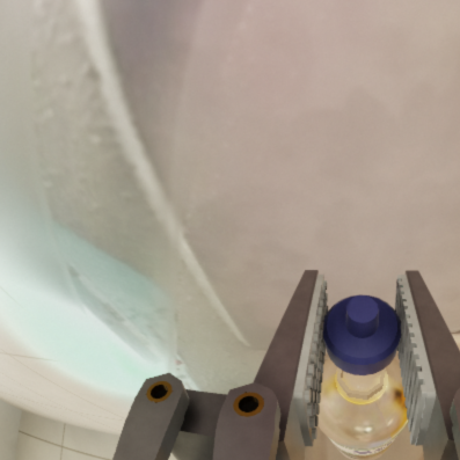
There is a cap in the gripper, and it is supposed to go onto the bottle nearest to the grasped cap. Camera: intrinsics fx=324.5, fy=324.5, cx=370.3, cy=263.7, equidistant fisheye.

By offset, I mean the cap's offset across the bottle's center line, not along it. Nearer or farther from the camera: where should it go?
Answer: nearer
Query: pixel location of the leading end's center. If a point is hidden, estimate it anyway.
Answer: (361, 341)
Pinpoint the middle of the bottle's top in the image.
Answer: (361, 372)
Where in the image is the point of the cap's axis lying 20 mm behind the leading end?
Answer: (362, 312)
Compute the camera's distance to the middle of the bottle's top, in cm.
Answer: 13.1 cm
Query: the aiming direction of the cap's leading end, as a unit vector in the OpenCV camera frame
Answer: [-0.03, 0.62, 0.79]
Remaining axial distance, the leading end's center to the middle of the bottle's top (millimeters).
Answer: 22.8 mm
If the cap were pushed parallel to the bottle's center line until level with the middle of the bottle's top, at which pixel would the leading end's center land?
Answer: (362, 363)
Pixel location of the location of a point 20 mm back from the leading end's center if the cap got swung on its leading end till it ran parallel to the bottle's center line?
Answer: (361, 312)
